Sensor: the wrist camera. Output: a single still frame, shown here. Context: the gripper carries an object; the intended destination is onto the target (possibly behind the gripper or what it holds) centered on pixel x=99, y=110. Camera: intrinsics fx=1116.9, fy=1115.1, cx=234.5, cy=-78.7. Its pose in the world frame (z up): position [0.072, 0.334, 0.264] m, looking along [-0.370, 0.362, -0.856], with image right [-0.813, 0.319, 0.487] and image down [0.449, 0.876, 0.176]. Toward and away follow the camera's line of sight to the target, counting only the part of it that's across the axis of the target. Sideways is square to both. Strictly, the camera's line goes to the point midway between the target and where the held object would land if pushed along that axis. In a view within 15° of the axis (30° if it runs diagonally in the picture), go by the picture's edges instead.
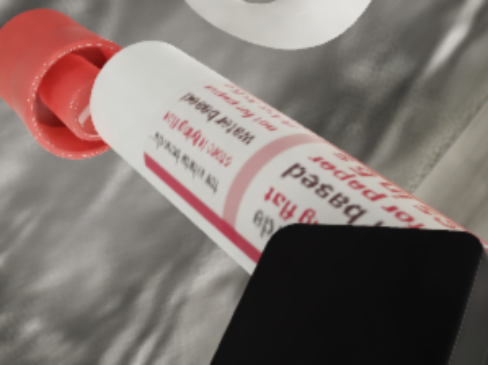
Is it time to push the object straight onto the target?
No. Move the object 5.5 mm toward the bottom of the picture and 3.0 mm to the near side. Then push it straight on.
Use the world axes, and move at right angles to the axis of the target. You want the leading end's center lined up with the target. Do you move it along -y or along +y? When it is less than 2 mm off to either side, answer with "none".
none
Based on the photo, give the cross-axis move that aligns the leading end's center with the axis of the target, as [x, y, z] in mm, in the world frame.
[6.2, -0.4, 0.0]
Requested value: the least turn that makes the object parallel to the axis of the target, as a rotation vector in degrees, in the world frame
[0, 0, 0]
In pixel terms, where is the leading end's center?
(142, 95)
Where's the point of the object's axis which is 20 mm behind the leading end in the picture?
(206, 143)
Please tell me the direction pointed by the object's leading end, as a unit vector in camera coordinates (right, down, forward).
[-0.49, -0.18, 0.85]
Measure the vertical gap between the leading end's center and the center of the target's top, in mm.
2.1
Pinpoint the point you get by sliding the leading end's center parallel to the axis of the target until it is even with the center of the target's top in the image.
(136, 91)
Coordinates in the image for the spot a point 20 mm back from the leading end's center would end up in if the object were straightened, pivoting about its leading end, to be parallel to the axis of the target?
(206, 142)
